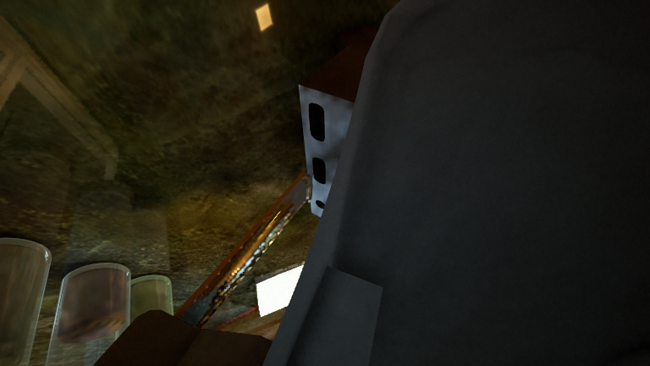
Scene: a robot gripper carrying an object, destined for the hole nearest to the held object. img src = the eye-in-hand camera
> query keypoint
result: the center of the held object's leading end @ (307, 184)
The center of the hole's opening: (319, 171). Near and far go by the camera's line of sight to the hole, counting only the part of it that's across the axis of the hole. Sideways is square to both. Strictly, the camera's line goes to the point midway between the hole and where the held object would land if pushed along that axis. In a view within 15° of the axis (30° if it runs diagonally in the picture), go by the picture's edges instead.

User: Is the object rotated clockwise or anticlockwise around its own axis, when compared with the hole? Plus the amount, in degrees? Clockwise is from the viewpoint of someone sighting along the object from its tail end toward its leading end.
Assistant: Anticlockwise, 2.1°
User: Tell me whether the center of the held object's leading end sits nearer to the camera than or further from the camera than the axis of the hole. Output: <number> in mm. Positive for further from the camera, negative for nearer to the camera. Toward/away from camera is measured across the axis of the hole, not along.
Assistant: -0.3
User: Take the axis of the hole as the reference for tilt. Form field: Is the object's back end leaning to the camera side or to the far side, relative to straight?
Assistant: The back end leans 13.6° to the camera side.
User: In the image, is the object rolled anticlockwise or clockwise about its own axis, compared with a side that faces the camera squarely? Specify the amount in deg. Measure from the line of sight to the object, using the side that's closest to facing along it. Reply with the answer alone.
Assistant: Anticlockwise, 29.6°
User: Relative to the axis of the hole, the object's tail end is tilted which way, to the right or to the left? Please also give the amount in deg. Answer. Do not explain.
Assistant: Right, 0.2°
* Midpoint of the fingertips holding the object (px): (144, 362)
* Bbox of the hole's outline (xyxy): [312, 157, 325, 184]
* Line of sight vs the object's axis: 46.9°
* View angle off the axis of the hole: 56.5°
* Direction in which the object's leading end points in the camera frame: [0.43, -0.55, 0.72]
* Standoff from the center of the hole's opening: 12.5 mm
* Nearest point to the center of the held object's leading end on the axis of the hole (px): (307, 184)
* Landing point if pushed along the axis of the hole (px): (319, 171)
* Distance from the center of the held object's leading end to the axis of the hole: 0.3 mm
